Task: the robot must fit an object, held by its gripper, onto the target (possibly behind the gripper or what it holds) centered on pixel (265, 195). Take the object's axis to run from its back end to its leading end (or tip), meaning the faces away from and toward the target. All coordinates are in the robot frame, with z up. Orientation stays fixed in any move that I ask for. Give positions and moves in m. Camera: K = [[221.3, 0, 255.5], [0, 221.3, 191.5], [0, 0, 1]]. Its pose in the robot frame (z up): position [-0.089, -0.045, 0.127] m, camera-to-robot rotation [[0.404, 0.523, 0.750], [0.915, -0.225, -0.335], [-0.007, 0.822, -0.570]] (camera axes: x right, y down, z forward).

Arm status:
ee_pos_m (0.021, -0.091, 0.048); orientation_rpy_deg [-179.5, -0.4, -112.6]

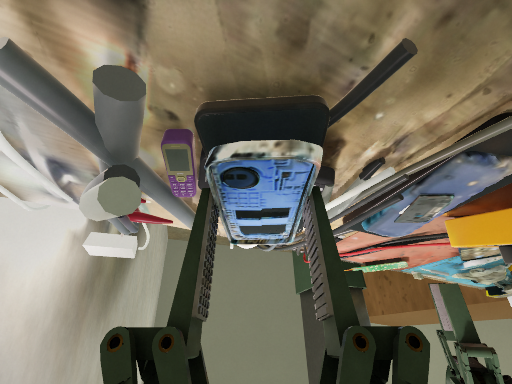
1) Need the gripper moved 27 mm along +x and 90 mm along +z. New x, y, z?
(0.048, -0.091, 0.138)
